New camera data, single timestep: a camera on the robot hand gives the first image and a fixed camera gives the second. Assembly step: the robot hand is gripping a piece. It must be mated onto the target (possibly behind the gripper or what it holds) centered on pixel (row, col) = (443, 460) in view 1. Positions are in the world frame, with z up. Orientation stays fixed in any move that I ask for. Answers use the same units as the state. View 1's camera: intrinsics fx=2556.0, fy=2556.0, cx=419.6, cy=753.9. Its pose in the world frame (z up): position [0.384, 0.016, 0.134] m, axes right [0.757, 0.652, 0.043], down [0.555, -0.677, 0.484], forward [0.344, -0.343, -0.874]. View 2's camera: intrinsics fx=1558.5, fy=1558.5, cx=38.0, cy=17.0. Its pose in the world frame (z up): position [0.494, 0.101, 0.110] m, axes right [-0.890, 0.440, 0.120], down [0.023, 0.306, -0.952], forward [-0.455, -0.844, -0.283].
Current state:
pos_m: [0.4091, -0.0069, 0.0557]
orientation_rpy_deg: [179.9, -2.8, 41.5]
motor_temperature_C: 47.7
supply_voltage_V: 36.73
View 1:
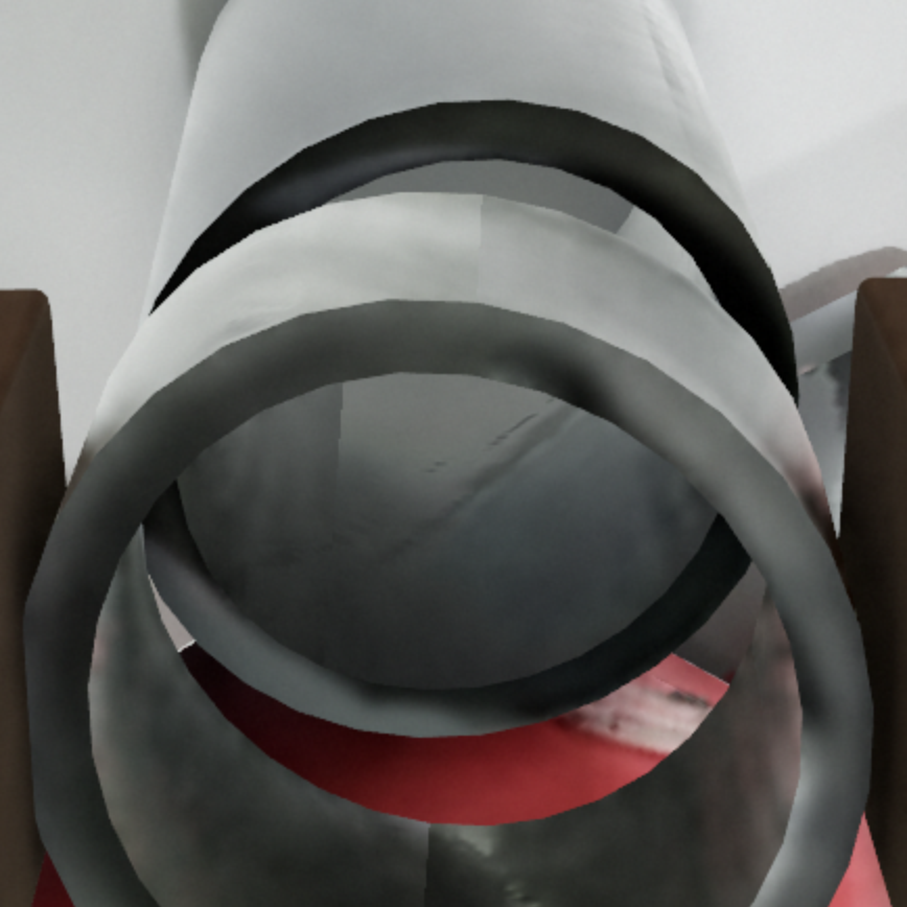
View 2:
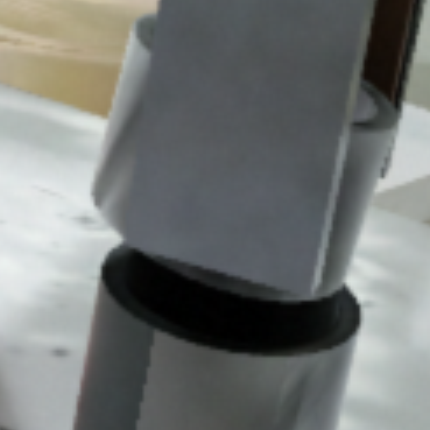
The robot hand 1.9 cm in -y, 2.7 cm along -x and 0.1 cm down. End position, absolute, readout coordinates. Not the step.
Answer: [0.3821, -0.0259, 0.0547]
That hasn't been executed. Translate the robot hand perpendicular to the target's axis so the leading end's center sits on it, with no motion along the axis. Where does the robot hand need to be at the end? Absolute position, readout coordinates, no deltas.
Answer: [0.4082, -0.0051, 0.0557]
